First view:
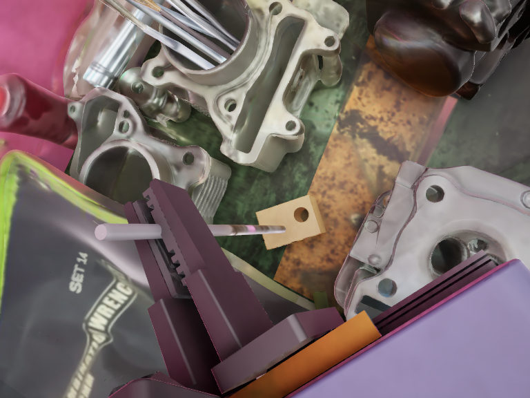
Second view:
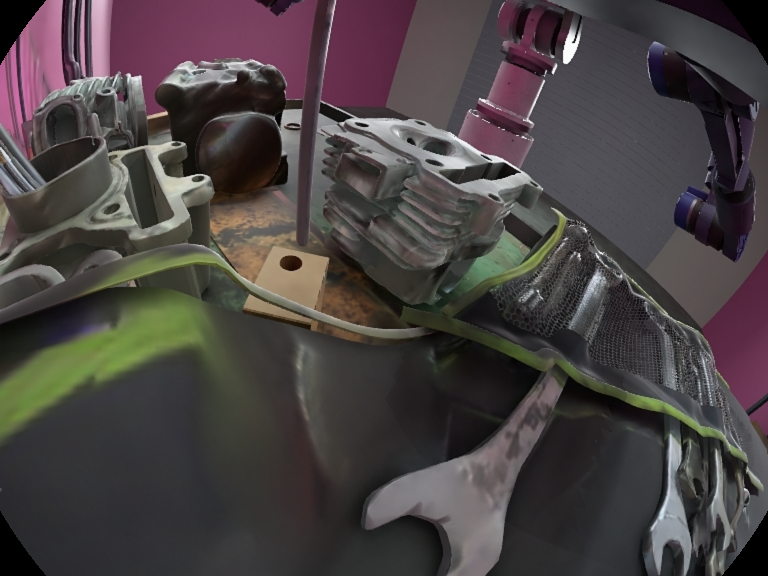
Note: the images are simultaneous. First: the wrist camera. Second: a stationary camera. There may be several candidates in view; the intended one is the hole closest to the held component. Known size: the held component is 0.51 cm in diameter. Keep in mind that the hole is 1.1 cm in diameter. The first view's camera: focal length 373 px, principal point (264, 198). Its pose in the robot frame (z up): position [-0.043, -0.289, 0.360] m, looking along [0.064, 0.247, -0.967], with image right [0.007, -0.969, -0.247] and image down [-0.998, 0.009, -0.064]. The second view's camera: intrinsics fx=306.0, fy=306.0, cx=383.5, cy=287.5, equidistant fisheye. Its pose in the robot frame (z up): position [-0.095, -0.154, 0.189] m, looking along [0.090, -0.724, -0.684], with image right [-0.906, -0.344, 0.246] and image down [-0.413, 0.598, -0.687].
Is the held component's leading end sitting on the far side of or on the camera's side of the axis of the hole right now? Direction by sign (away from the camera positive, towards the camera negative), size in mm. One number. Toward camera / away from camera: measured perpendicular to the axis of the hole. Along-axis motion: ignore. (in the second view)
-12.9
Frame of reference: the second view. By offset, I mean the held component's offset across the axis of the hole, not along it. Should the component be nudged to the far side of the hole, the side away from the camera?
Yes
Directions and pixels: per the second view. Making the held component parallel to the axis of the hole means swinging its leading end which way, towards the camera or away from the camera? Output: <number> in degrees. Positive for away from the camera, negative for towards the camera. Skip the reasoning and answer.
-5
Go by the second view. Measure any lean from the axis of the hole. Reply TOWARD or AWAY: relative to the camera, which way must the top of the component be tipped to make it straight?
AWAY
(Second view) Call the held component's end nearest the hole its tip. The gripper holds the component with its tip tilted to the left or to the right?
The tip is tilted to the right.
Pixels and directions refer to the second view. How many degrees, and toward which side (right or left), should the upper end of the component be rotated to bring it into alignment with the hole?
3° to the right
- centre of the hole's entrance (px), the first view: (301, 214)
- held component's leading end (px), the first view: (282, 229)
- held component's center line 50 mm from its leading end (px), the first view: (255, 229)
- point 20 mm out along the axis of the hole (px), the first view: (296, 214)
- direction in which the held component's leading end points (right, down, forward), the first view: [0.34, 0.07, 0.94]
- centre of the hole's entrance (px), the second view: (290, 262)
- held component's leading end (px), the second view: (302, 242)
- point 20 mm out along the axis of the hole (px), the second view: (293, 228)
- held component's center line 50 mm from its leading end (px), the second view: (309, 121)
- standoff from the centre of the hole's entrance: 22.7 mm
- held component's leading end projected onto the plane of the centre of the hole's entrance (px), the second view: (299, 282)
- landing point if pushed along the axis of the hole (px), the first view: (289, 228)
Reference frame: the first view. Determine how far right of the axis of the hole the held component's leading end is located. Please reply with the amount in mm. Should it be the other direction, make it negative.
-9.0
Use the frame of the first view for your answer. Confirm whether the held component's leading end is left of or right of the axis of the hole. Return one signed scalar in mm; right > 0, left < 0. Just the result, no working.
-9.0
